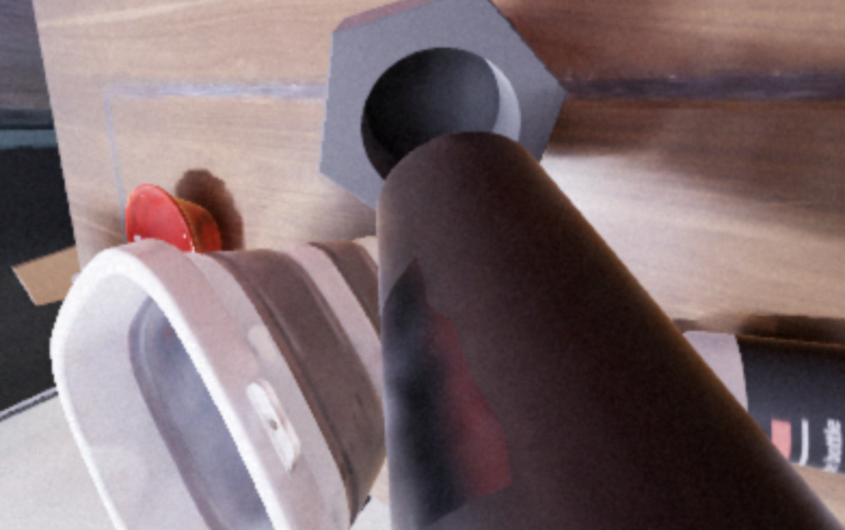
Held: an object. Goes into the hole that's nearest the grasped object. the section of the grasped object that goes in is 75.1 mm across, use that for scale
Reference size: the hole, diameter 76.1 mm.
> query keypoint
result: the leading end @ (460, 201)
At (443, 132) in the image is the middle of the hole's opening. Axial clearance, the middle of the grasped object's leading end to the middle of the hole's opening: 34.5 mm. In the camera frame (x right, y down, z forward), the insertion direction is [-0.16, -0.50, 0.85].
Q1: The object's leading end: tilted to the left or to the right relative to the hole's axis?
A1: left
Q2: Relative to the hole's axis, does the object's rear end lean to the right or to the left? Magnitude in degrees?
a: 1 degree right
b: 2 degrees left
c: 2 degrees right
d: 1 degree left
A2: c
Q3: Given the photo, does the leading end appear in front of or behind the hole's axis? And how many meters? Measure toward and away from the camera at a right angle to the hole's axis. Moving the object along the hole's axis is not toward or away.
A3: behind, 0.018 m
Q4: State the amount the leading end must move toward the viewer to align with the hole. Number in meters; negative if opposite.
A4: 0.018
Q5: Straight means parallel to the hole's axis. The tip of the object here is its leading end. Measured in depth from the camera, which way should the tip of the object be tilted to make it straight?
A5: Away from the camera
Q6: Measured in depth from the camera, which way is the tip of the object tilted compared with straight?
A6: Toward the camera
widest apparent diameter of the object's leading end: 165 px
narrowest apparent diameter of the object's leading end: 121 px
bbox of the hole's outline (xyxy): [361, 47, 519, 200]
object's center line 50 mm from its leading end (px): (497, 298)
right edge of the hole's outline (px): (518, 105)
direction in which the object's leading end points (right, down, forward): [-0.24, -0.63, 0.74]
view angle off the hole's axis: 22 degrees
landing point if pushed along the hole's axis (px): (448, 166)
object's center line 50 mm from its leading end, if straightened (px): (486, 282)
